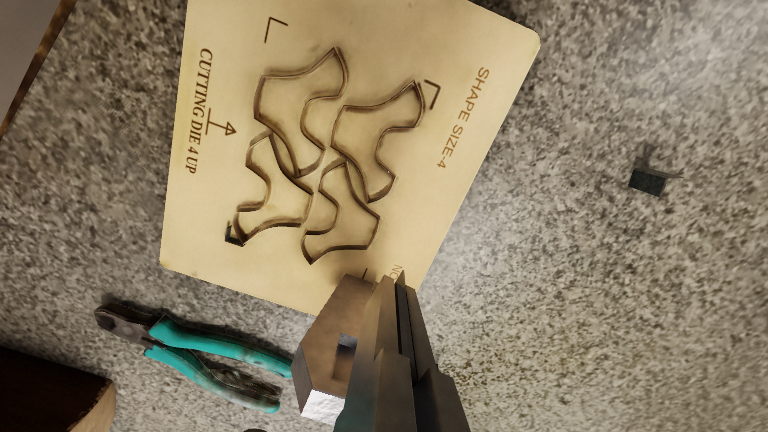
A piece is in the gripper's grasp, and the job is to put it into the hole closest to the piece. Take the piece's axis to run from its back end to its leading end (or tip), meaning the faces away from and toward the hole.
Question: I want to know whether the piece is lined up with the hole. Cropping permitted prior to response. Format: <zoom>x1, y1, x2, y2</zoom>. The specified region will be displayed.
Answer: <zoom>260, 252, 440, 432</zoom>
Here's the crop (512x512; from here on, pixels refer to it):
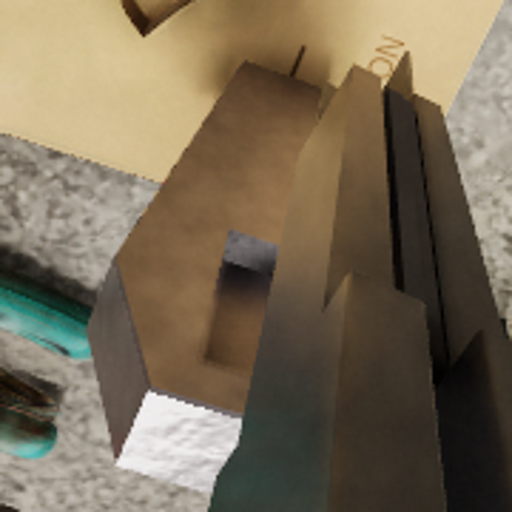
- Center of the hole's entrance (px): [247, 299]
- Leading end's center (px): [344, 131]
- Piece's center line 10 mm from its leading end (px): [378, 75]
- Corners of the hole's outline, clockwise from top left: [229, 229], [287, 248], [269, 382], [198, 360]
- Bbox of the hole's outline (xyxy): [198, 229, 287, 382]
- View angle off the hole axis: 43.8 deg
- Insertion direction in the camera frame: [-0.37, 0.86, 0.34]
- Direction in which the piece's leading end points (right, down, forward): [-0.49, 0.86, 0.15]
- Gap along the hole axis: 37.1 mm
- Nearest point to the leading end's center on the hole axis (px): [329, 122]
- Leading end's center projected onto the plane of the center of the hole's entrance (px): [261, 308]
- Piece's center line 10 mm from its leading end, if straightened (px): [370, 77]

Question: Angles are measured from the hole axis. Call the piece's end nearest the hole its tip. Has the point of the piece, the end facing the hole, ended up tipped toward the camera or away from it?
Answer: Toward the camera

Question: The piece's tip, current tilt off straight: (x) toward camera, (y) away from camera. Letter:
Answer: x

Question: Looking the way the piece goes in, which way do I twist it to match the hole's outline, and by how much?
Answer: Counterclockwise, 5.7°

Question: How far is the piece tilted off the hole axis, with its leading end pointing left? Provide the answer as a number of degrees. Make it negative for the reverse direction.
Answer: 5.0
